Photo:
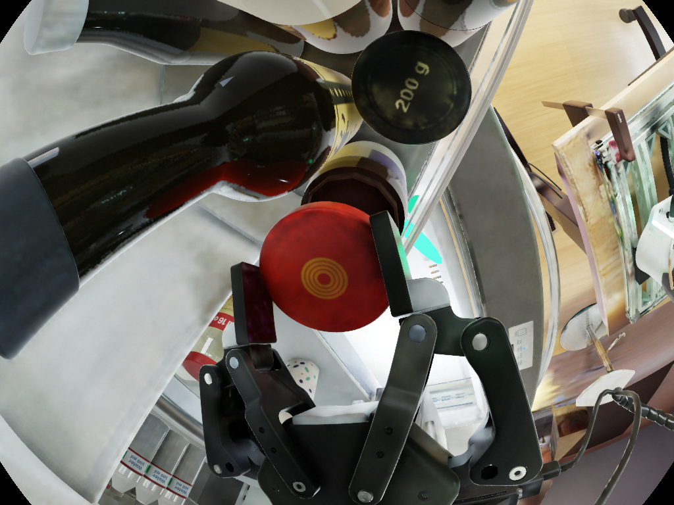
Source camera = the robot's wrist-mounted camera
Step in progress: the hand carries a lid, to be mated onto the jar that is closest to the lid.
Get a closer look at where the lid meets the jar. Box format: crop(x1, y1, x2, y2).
crop(170, 130, 430, 390)
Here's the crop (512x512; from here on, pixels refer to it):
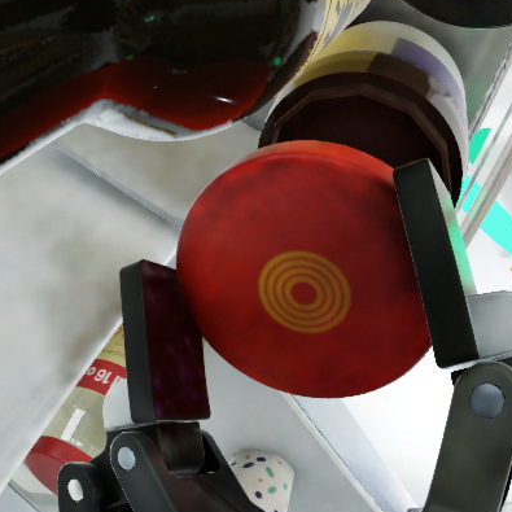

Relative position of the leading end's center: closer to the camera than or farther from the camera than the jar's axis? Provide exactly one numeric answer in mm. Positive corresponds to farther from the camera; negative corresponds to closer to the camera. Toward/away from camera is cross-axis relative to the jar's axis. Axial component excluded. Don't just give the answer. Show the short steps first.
Leading end at x=314, y=270, jar at x=352, y=184
Gap along the axis ≈ 37.5 mm
Pushed straight on, it lands at x=345, y=199
Its miss has a component of 16.8 px farther from the camera
Scale that way ≈ 2.98 px/mm
Offset = 16.8 / 2.98 = 5.6 mm
So: 5.6

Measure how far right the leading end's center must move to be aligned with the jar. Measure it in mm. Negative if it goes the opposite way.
0.2

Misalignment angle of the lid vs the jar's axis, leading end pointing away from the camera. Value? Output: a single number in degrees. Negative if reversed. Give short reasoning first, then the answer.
Leading end at x=314, y=270
10 mm back along its center line: x=304, y=291
If it were straight, that would be at x=303, y=295
The difference has a component of 4.1 px closer to the camera
At about 3.4 px/mm, that's 4.1 / 3.4 = 1.2 mm
Its tail end leans asin(1.2 / 10) = 7° that way, so its leading end points farther from the camera
So: 7
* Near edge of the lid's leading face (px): x=365, y=151
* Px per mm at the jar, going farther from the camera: 3.0
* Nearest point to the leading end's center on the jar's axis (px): x=322, y=253
